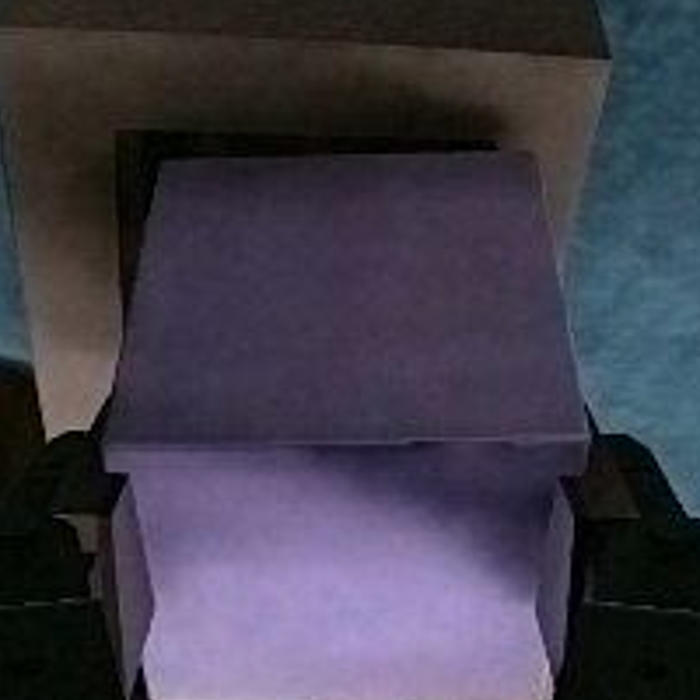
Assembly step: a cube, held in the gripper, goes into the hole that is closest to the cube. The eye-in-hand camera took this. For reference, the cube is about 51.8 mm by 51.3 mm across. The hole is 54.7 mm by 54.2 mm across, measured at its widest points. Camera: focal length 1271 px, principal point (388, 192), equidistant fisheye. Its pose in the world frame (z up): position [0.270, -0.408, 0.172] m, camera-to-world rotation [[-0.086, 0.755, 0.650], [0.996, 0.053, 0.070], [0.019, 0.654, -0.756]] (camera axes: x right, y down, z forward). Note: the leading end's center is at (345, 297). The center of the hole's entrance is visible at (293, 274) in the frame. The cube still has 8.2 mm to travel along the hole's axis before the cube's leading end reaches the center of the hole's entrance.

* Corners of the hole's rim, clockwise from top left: (105, 122), (498, 143), (451, 398), (126, 382)
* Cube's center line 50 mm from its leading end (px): (341, 579)
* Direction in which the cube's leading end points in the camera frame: [-0.01, -0.59, 0.81]
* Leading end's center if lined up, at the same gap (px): (291, 313)
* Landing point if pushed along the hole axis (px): (346, 258)

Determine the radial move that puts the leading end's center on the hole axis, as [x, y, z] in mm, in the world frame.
[3.9, -7.6, 0.0]

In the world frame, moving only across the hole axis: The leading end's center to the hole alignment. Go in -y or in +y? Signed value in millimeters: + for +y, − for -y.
-7.6

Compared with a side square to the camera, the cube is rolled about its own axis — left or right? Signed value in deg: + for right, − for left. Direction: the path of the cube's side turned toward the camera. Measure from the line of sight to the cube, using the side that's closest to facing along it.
-2

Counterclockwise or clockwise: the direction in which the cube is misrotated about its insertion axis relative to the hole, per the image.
counterclockwise

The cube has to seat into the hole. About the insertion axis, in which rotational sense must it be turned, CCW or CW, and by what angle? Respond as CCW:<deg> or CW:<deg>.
CW:4

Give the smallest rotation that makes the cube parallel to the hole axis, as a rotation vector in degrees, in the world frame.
[-1, 5, 0]

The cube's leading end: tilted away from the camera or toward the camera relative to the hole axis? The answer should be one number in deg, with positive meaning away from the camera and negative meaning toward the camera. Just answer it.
5

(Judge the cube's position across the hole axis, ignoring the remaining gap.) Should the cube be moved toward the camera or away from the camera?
away from the camera

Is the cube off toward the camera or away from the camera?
toward the camera

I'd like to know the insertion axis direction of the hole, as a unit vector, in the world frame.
[0.00, 0.00, -1.00]

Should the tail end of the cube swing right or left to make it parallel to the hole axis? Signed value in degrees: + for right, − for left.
0
